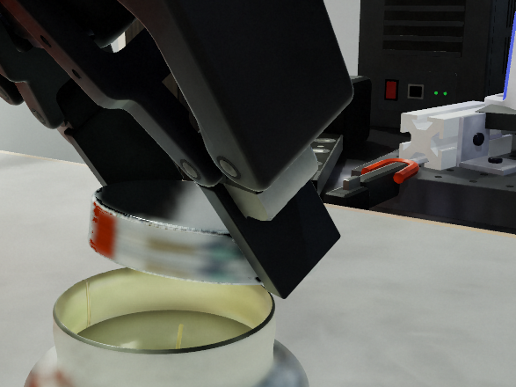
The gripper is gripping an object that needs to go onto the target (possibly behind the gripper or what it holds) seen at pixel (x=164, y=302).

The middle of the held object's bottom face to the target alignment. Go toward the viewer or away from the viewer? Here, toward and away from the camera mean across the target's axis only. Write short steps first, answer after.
Lower end at (203, 248), target at (164, 302)
Gap along the axis ≈ 11.3 mm
Pushed straight on, it lands at (203, 286)
Its miss has a component of 14.8 px away from the viewer
Scale that way ≈ 1.4 px/mm
Offset = 14.8 / 1.4 = 10.6 mm
Final answer: Toward
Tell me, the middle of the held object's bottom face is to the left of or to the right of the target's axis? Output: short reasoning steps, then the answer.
Lower end at (203, 248), target at (164, 302)
Gap along the axis ≈ 11.3 mm
Pushed straight on, it lands at (203, 286)
Its miss has a component of 40.0 px to the right
Scale that way ≈ 3.66 px/mm
Offset = 40.0 / 3.66 = 10.9 mm
Final answer: Right
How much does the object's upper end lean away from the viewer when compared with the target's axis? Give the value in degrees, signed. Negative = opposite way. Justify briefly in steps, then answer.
If it were straight, the object would be seen about 71° from end-on
It's seen about 75° from end-on
Its upper end leans 75 - 71 = 4° away from the viewer, so its lower end points toward the viewer
Final answer: 4
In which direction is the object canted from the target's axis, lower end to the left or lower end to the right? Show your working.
Lower end at (203, 248)
10 mm back along its center line: (207, 213)
If it were straight, that would be at (202, 213)
The difference has a component of 4.2 px to the right
At about 3.67 px/mm, that's 4.2 / 3.67 = 1.1 mm
Its upper end leans asin(1.1 / 10) = 6° that way, so its lower end points to the left
Final answer: Left
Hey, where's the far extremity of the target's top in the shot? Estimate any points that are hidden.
(165, 263)
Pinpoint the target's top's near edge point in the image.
(161, 352)
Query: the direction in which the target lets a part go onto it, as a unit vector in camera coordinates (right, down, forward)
[0.02, 0.97, 0.26]
